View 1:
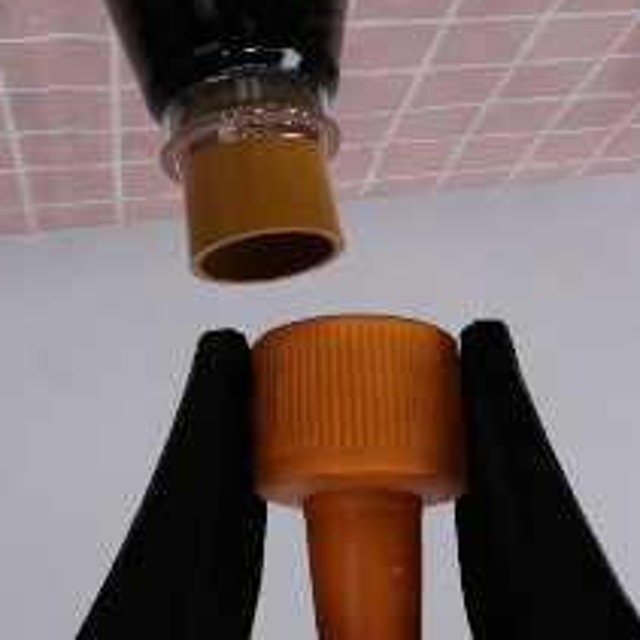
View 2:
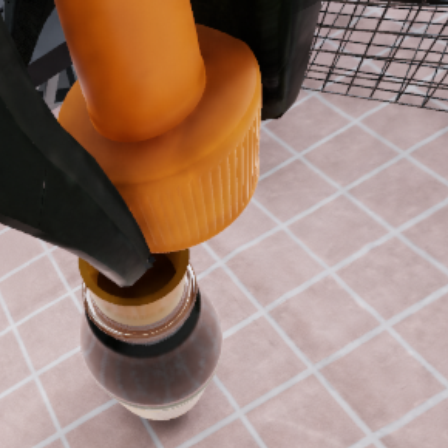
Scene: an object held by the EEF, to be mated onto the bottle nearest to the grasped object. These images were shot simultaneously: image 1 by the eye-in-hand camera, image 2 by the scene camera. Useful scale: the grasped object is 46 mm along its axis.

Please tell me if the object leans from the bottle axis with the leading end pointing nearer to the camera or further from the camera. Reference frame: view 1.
further

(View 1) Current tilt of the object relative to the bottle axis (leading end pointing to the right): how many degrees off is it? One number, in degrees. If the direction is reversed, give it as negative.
8.4

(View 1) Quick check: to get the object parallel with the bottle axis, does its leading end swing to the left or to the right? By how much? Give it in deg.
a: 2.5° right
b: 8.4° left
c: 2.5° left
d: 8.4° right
b

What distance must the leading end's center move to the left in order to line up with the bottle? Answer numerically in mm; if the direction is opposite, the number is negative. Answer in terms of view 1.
10.9

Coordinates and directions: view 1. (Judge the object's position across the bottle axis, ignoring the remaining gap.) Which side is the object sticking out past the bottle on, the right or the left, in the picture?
right
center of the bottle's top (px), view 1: (268, 257)
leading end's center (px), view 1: (354, 349)
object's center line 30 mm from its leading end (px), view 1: (364, 583)
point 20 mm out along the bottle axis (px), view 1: (286, 388)
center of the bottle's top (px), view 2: (131, 254)
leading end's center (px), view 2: (167, 179)
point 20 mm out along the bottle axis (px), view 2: (120, 201)
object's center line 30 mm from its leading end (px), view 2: (122, 29)
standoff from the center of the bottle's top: 16.1 mm
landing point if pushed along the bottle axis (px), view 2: (168, 225)
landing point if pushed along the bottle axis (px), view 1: (335, 247)
